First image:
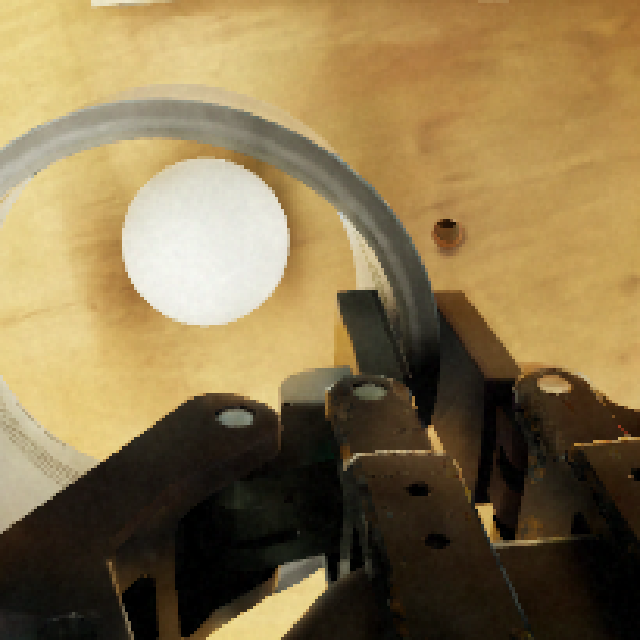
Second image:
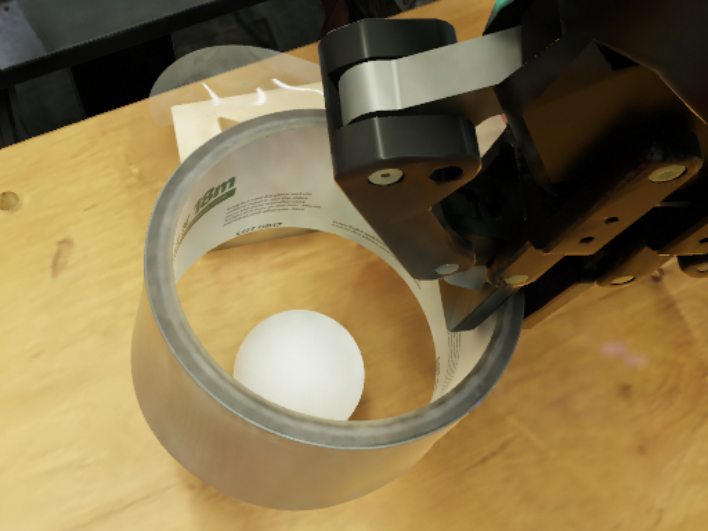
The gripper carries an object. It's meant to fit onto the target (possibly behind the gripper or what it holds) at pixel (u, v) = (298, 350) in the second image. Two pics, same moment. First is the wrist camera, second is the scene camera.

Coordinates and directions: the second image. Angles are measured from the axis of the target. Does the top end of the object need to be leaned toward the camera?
Yes

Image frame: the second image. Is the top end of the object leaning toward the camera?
No

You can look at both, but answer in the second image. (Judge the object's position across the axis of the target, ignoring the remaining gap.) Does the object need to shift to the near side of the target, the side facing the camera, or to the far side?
far

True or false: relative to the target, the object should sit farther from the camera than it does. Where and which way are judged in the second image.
True
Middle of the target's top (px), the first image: (186, 261)
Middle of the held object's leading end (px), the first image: (166, 299)
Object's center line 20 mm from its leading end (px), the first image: (161, 327)
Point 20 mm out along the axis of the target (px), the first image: (162, 285)
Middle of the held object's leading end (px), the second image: (297, 346)
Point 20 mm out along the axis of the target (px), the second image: (298, 322)
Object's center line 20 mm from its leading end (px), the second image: (313, 313)
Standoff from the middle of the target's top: 14.3 mm
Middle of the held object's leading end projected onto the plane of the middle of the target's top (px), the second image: (298, 365)
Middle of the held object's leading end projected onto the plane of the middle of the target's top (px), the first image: (183, 281)

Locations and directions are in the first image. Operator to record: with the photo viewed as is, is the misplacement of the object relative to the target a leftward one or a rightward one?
Leftward
